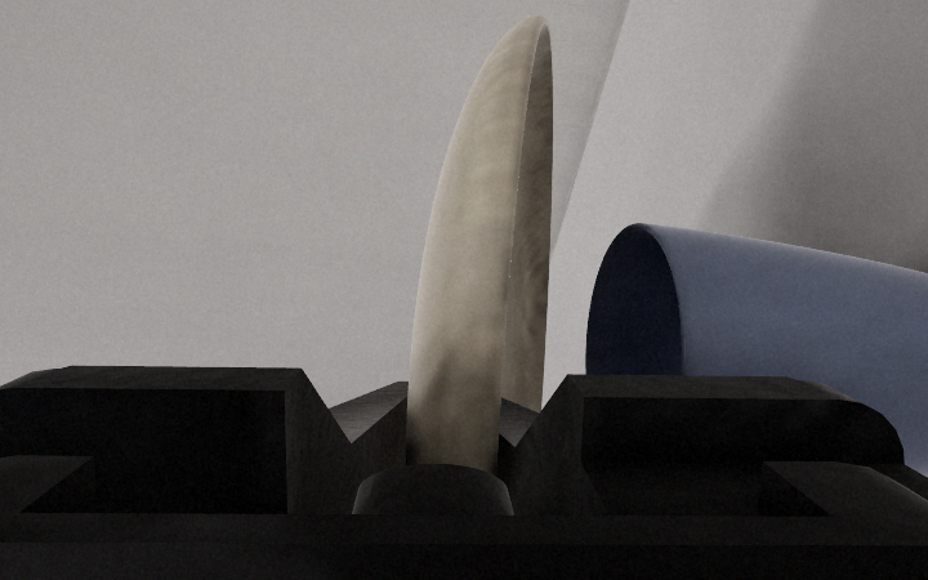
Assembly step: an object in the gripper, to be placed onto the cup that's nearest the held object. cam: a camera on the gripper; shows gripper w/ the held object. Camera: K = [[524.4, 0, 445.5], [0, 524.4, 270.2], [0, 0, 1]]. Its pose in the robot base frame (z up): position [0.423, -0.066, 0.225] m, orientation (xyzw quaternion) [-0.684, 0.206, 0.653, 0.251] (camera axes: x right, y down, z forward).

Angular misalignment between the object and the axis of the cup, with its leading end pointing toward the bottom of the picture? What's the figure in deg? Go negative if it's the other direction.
+1
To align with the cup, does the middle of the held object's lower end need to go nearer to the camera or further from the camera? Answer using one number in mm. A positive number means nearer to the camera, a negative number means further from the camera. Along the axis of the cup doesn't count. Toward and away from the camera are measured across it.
+8.8
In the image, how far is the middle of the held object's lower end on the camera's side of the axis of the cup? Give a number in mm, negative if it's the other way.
-8.8
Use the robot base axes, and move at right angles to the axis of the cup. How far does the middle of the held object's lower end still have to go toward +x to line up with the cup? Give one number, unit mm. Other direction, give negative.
+9.1
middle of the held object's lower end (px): [536, 354]
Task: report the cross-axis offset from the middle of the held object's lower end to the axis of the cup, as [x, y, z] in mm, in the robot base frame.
[9.1, -1.7, 0.0]
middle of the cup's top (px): [623, 350]
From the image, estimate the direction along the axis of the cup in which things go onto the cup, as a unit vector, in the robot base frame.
[0.00, 0.00, -1.00]
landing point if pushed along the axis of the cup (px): [613, 359]
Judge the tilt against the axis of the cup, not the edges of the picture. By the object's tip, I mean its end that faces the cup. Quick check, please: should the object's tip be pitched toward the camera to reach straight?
No
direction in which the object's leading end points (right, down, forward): [0.97, 0.05, -0.22]
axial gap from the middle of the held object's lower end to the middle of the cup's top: 24.8 mm
